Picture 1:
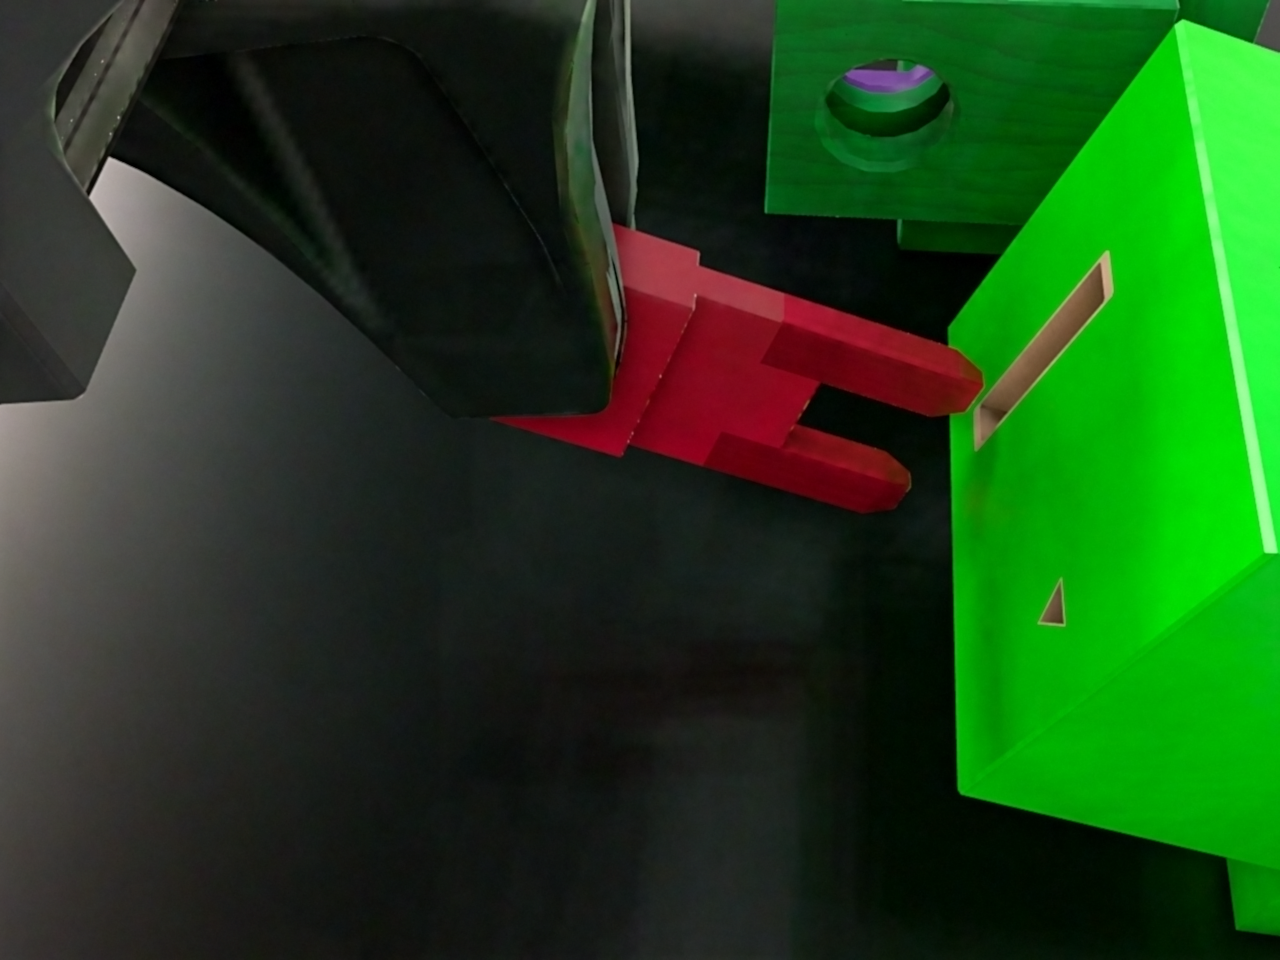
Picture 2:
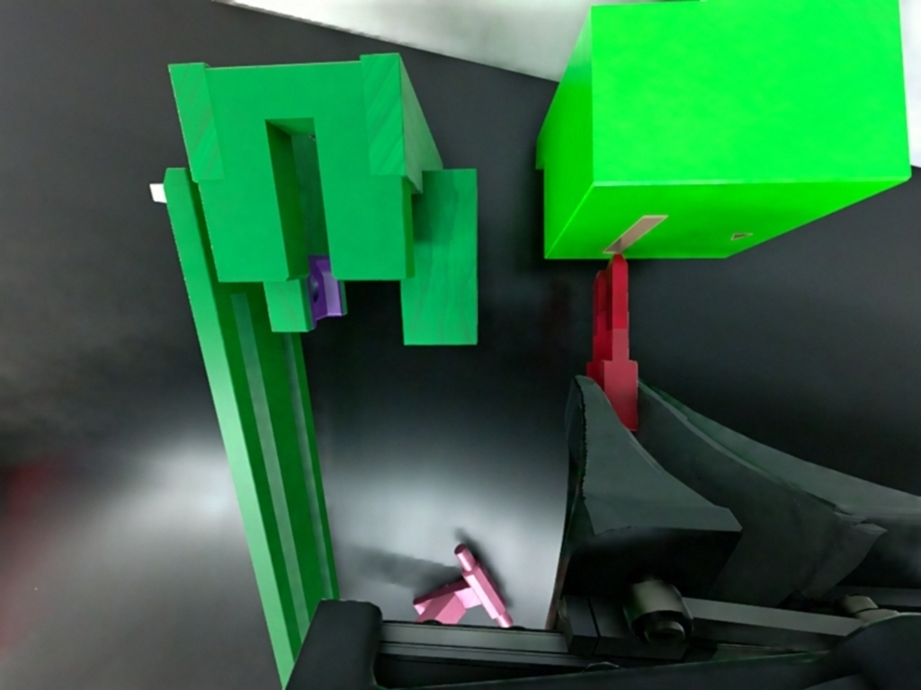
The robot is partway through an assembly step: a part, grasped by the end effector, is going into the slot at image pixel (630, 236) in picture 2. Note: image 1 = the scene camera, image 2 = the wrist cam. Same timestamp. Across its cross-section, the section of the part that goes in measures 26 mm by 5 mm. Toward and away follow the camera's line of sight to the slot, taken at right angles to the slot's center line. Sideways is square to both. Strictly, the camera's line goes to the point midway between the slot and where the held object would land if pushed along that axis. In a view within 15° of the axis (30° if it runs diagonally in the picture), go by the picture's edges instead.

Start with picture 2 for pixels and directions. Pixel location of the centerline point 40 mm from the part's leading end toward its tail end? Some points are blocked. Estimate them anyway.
(609, 372)

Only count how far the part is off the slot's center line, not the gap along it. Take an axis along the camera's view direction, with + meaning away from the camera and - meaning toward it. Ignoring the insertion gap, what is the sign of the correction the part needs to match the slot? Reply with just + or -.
-

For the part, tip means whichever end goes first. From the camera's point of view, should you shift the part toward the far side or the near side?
The near side

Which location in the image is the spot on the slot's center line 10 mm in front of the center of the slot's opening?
(631, 268)

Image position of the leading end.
(608, 264)

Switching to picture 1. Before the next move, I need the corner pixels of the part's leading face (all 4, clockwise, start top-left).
(985, 366), (988, 387), (893, 514), (892, 494)

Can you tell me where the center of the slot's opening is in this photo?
(1037, 357)

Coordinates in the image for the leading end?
(937, 443)

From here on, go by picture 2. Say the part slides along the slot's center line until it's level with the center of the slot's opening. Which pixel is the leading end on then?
(608, 256)

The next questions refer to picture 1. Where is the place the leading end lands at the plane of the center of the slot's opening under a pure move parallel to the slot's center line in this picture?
(960, 450)

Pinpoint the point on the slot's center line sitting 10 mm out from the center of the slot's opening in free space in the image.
(956, 332)

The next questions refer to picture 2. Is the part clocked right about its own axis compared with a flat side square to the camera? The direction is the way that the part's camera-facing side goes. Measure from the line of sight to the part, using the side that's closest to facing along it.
Yes

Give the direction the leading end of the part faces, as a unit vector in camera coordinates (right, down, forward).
[0.02, -1.00, 0.07]

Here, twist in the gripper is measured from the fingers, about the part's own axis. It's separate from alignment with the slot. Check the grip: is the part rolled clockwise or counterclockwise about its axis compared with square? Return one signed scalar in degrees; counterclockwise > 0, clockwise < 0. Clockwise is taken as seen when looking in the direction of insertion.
6

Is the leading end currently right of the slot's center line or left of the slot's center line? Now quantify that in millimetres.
Left, 6.9 mm

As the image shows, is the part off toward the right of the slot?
No

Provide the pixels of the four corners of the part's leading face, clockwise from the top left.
(613, 252), (624, 252), (604, 273), (595, 274)

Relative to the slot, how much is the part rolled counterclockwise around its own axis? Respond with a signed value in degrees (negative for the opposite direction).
7

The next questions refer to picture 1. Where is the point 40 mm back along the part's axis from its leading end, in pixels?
(627, 348)

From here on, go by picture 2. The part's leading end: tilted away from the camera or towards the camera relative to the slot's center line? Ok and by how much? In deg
Away, 1°

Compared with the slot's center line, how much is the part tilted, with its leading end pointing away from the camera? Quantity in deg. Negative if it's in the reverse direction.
1

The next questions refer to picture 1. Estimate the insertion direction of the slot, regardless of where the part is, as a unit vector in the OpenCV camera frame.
[0.95, 0.25, 0.18]

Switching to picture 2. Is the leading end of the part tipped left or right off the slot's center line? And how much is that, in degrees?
0°

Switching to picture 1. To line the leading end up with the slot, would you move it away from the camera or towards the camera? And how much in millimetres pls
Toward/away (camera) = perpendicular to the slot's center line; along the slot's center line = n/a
Towards, 13.2 mm

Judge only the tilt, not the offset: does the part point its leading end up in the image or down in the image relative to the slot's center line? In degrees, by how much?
Down, 1°
